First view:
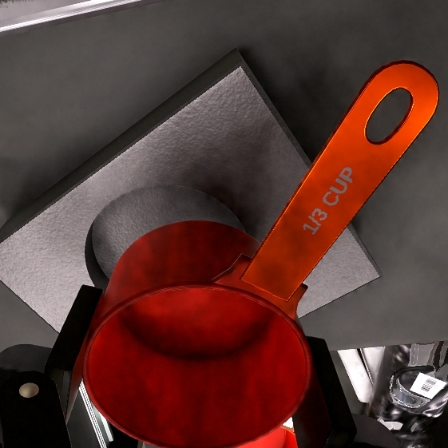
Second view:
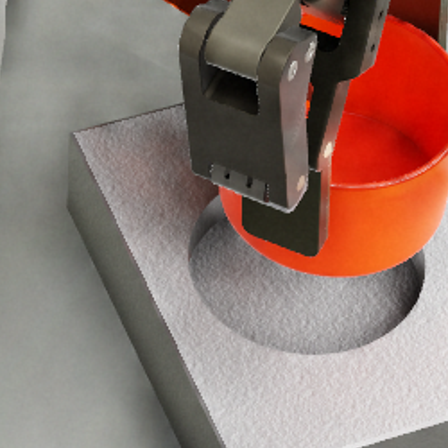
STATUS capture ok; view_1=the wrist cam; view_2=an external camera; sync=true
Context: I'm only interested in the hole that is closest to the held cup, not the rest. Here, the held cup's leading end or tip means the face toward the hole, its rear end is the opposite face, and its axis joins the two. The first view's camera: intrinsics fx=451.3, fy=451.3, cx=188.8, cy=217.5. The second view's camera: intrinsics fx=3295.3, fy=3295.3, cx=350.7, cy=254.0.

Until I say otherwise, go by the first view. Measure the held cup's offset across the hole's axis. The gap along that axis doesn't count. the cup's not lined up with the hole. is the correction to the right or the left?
to the left
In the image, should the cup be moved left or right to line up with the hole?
Left
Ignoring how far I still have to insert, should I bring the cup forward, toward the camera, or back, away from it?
I should bring it forward.
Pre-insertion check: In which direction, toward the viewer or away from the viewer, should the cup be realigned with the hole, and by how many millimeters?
Toward the viewer, 2.2 mm
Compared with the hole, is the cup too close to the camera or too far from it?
Too far
